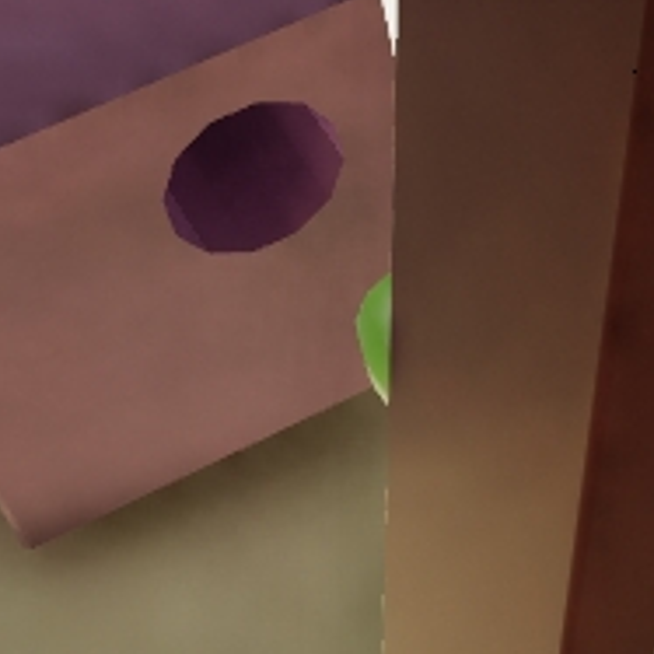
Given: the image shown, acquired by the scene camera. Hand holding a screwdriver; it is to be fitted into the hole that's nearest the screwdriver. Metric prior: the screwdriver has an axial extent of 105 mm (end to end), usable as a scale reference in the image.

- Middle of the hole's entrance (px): (255, 179)
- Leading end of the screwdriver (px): (413, 304)
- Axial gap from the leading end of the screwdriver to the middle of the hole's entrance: 7.4 mm
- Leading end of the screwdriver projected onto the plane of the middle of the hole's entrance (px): (366, 235)
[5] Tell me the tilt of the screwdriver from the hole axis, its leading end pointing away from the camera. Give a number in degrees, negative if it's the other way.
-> 4
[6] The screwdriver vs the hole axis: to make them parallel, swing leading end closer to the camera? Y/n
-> Yes
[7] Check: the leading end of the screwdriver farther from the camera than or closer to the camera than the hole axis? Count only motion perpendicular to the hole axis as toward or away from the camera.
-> Farther
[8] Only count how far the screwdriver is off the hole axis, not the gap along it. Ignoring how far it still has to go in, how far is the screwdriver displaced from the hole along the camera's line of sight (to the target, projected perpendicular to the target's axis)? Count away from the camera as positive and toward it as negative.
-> +10.6 mm
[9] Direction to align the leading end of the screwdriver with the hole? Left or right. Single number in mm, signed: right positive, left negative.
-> -4.2
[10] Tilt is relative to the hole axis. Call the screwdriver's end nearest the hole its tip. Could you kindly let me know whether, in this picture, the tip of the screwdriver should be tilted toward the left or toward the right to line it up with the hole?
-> The tip should be tilted toward the left.
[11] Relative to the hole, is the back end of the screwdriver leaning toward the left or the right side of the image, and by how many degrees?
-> Toward the left side, 4 degrees
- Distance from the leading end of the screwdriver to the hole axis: 11.4 mm
